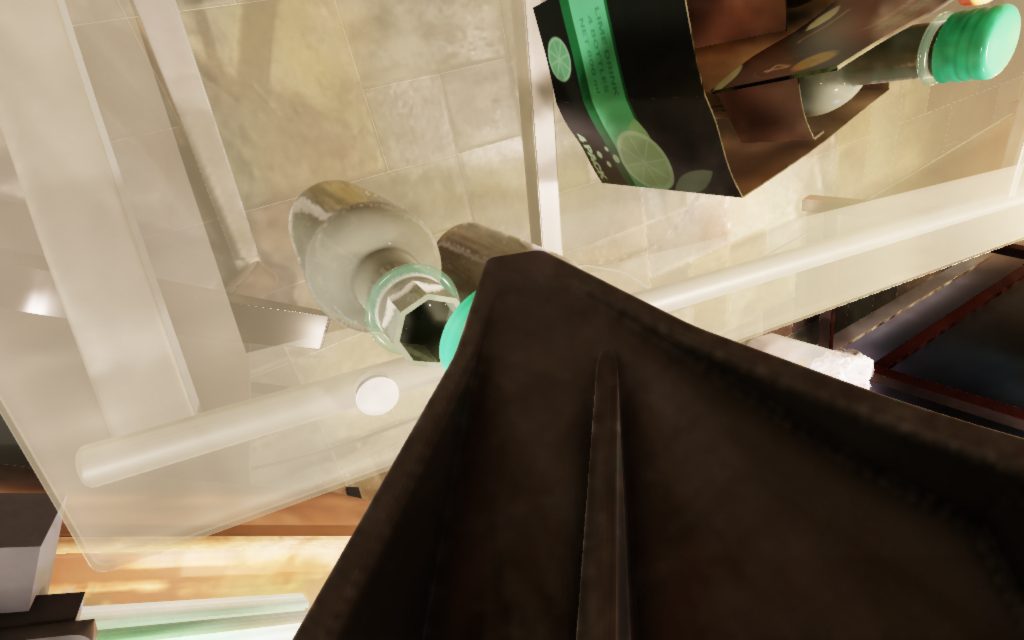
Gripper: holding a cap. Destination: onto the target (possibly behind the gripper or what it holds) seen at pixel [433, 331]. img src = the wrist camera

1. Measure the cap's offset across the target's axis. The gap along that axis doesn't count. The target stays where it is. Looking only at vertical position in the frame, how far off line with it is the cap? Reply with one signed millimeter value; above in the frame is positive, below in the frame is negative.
+6 mm
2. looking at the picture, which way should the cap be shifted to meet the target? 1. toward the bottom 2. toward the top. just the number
1
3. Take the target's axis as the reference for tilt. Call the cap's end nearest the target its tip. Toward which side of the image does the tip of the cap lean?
Left
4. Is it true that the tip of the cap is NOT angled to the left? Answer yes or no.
no
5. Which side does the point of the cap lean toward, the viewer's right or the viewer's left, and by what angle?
The viewer's left, 9.9°
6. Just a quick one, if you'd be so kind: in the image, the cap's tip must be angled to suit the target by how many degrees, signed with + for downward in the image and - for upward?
+12.3°
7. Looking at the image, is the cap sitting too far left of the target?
No
